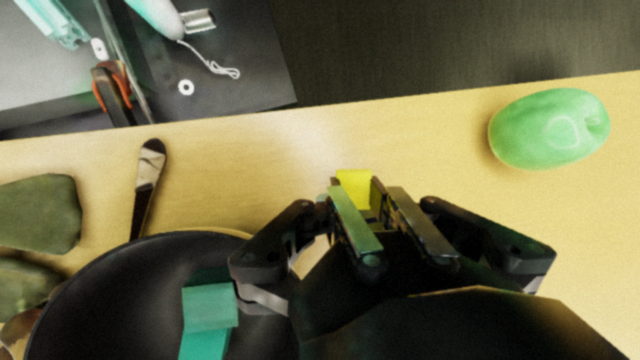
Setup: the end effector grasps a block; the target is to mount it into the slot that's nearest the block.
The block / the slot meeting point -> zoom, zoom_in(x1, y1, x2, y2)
zoom_in(280, 120, 410, 250)
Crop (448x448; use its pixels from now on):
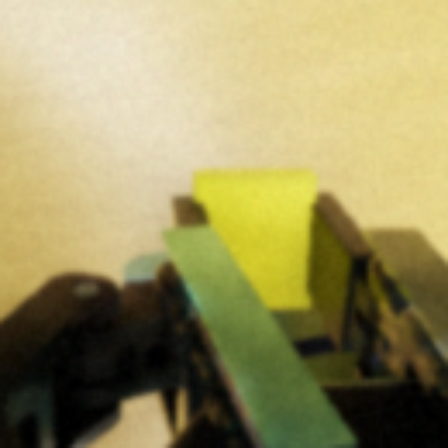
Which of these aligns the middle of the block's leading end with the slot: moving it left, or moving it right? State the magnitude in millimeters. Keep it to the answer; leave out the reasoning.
right, 16.3 mm
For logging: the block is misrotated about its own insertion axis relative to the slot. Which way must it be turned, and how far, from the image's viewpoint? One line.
counterclockwise 10.8 degrees
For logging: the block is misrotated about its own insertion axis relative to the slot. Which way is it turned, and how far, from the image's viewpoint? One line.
clockwise 10.8 degrees
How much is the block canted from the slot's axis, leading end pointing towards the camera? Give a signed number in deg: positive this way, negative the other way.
-4.9
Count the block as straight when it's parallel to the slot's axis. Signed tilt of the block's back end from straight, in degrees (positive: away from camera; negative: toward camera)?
-4.9°
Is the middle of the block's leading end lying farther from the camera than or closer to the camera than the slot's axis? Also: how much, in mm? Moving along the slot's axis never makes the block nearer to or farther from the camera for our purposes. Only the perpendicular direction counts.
Hard to tell from this view: somewhere between 5.0 mm closer and 7.0 mm farther. A closer look or another angle would help.
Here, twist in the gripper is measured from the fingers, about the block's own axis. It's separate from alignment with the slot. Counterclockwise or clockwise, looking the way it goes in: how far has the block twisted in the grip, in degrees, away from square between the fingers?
clockwise, 5.2 degrees
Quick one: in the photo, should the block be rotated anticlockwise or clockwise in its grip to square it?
It should be rotated anticlockwise in its grip.
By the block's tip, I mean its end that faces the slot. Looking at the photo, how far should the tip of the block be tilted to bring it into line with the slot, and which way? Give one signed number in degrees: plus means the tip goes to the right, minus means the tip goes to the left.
8.8°
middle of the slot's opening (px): [322, 344]
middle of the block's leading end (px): [249, 302]
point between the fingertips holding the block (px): [247, 231]
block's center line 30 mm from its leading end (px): [252, 182]
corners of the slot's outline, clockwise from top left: [259, 348], [367, 328], [390, 340], [274, 362]
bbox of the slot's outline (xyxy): [259, 328, 390, 362]
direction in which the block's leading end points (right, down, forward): [0.01, 0.98, 0.20]
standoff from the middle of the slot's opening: 13.5 mm
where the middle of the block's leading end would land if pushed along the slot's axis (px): [257, 355]
